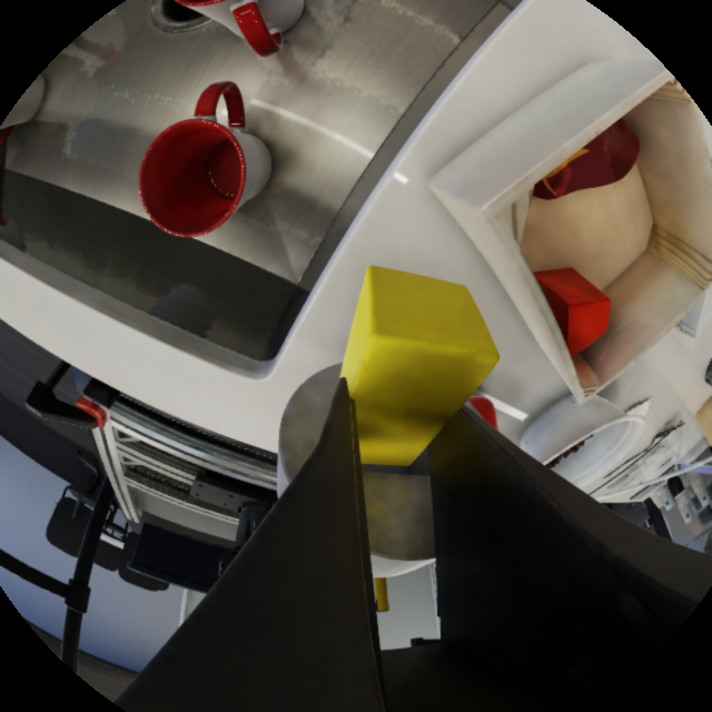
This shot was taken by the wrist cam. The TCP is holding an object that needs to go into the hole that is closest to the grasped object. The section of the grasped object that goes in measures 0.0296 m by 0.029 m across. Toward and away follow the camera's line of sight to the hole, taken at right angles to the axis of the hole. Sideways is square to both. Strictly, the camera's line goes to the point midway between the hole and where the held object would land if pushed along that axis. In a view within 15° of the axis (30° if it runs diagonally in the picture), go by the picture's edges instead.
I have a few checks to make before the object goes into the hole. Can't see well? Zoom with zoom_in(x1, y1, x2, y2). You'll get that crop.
zoom_in(150, 190, 510, 550)
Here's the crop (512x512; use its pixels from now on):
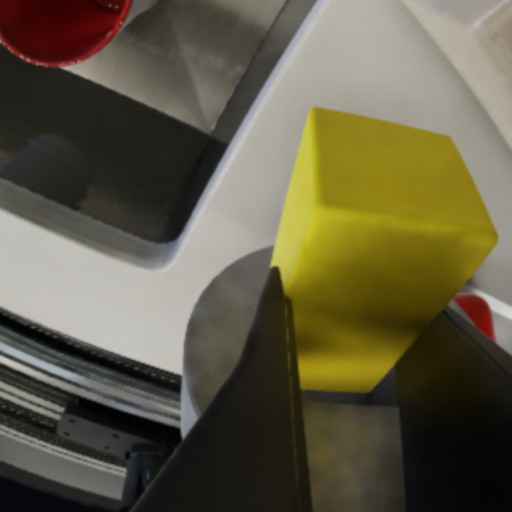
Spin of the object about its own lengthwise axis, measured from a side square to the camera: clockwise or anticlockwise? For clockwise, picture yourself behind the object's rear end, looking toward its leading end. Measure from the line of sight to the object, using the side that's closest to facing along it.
anticlockwise
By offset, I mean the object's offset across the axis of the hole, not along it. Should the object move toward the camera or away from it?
away
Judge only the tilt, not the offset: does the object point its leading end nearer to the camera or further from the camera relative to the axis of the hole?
further
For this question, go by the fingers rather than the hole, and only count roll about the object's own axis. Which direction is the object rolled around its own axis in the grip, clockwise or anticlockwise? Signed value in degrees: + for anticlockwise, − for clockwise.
1
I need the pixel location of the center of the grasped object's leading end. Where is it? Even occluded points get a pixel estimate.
[315, 341]
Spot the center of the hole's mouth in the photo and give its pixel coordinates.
[361, 355]
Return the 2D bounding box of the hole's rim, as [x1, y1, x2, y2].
[302, 304, 423, 407]
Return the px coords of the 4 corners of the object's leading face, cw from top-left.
[264, 291], [361, 301], [370, 394], [258, 386]
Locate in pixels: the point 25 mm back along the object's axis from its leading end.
[340, 288]
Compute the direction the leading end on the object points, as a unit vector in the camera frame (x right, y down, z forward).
[-0.19, 0.66, 0.72]
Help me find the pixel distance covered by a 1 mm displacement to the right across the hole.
3.5
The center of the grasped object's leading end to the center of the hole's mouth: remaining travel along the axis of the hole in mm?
4.6 mm
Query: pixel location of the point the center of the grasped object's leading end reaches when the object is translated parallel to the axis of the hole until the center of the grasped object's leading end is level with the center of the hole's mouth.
[310, 350]
